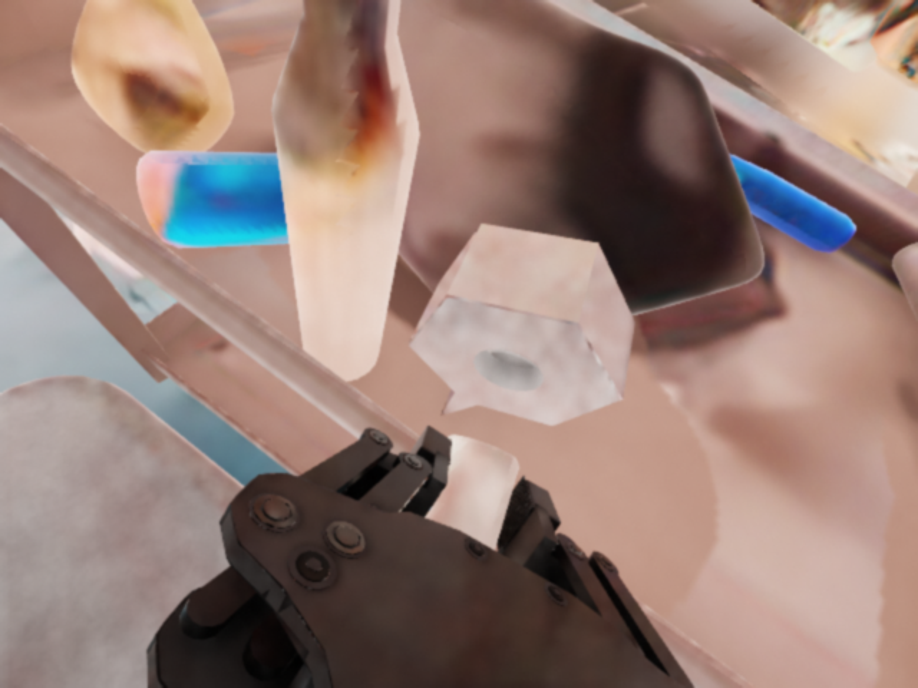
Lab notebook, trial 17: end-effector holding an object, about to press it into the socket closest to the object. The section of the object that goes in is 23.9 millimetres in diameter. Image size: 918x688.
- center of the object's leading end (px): [483, 448]
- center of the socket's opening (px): [507, 371]
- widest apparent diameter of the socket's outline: 72 px
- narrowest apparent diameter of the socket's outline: 36 px
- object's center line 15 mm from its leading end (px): [466, 496]
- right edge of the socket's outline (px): [542, 383]
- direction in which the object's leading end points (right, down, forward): [0.34, -0.87, 0.35]
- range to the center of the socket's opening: 14.7 cm
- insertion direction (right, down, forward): [0.34, -0.78, 0.52]
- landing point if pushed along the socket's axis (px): [509, 371]

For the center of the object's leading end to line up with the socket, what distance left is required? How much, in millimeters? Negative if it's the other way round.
0

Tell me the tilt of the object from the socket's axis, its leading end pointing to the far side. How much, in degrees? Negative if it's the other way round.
-11
